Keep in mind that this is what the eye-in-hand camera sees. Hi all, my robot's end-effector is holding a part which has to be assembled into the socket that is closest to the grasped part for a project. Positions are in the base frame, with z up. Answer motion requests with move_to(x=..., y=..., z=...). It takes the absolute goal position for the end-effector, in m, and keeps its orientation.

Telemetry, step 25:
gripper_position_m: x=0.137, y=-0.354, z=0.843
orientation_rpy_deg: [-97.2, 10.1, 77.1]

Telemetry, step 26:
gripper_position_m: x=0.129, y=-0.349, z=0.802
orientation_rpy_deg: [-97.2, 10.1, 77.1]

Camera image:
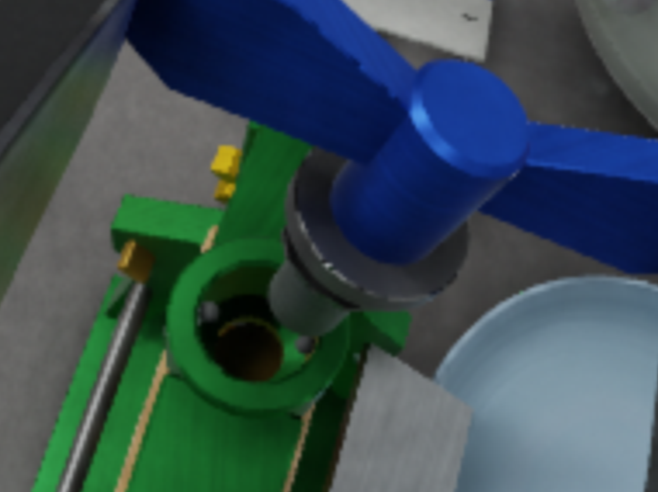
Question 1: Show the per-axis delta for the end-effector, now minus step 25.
x=-0.008, y=0.005, z=-0.041

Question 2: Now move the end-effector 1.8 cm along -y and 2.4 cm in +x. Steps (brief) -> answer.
Now at x=0.129, y=-0.349, z=0.802
Move by x=0.024, y=-0.018, z=0.000
x: 0.129 + 0.024 = 0.153
y: -0.349 - 0.018 = -0.367
z: 0.802 + 0.000 = 0.802
Answer: move_to(x=0.153, y=-0.367, z=0.802)
